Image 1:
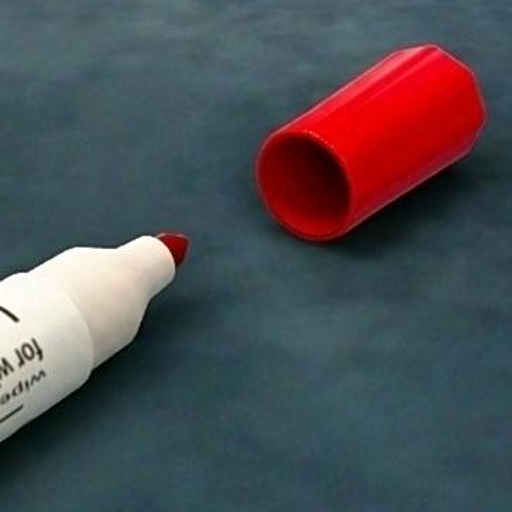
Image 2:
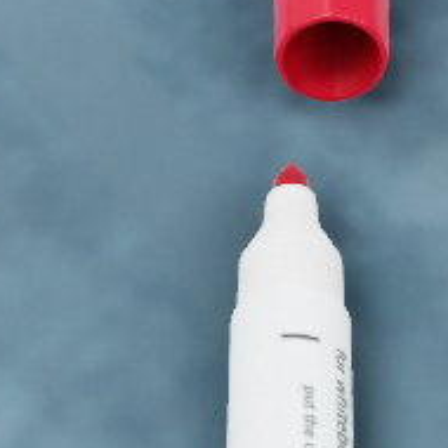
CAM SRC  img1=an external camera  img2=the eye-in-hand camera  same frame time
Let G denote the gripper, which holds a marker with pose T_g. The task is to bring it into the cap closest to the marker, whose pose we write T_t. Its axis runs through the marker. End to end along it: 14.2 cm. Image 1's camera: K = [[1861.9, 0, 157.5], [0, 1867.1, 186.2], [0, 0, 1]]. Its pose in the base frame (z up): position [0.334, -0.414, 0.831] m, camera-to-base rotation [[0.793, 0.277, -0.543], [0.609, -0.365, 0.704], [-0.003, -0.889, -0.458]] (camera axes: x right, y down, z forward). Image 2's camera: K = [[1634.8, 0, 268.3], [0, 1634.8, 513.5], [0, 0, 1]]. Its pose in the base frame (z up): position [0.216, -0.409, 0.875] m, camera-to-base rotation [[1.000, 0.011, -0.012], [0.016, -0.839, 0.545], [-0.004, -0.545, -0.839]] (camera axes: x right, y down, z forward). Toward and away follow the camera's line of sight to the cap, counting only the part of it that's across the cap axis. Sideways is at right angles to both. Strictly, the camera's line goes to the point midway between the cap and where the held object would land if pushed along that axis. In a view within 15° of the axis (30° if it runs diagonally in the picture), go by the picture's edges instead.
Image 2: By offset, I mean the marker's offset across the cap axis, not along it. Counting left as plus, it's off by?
5.3 mm

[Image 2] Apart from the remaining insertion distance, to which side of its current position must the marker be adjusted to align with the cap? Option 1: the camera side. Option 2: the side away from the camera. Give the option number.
1

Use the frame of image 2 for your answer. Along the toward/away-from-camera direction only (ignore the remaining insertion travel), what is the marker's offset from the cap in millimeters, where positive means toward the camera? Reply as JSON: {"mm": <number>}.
{"mm": -1.5}
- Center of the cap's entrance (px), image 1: (305, 185)
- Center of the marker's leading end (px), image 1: (183, 241)
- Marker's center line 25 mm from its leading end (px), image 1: (50, 328)
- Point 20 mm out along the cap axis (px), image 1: (211, 247)
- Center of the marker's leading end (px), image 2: (291, 167)
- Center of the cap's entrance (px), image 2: (331, 60)
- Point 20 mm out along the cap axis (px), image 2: (332, 167)
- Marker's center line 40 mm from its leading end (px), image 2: (290, 415)
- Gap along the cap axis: 18.5 mm
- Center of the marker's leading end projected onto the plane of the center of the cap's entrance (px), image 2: (292, 69)
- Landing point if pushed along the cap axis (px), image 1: (270, 185)
